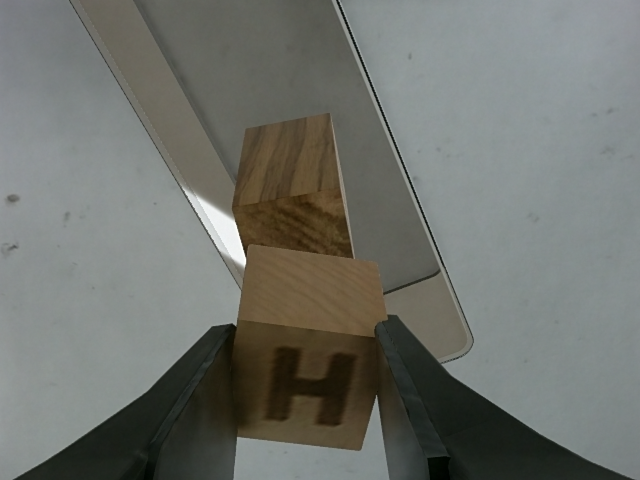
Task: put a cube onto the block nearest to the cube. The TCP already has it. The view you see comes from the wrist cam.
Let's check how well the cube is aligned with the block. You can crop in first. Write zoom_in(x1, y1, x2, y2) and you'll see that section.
zoom_in(130, 110, 500, 480)
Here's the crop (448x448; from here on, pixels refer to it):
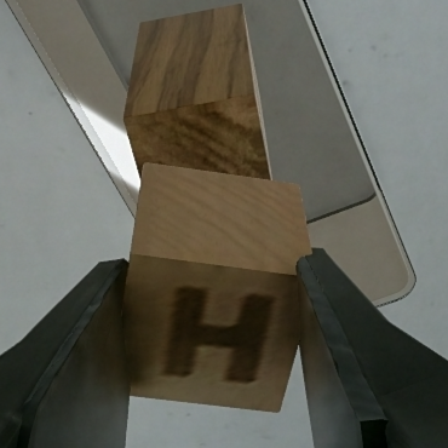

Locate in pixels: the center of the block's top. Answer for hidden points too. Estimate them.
(201, 163)

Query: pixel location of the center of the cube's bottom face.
(209, 237)

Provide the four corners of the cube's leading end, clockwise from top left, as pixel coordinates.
(143, 160), (300, 183), (269, 306), (125, 288)

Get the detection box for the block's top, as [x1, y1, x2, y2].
[121, 93, 276, 227]

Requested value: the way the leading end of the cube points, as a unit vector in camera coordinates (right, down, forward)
[-0.02, -0.47, 0.88]

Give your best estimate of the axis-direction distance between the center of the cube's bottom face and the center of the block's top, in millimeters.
27.9

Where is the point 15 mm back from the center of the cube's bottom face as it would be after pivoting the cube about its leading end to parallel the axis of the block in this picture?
(210, 286)

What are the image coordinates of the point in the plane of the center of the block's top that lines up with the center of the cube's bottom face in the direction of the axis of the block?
(208, 165)

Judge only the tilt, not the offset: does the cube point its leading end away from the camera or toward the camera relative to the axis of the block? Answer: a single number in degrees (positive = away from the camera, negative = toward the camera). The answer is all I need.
1

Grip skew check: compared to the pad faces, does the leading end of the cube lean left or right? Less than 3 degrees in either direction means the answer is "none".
none

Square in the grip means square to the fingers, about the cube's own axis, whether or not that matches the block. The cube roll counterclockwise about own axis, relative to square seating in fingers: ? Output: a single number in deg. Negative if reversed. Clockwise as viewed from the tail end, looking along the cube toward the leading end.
-13

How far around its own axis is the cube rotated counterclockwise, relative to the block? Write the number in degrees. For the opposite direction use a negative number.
-21

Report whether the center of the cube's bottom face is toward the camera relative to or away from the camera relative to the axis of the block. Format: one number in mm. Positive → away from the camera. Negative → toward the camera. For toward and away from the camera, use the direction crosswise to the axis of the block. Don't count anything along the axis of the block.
0.5

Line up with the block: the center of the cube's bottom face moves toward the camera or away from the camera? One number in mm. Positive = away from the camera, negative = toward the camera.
-0.5
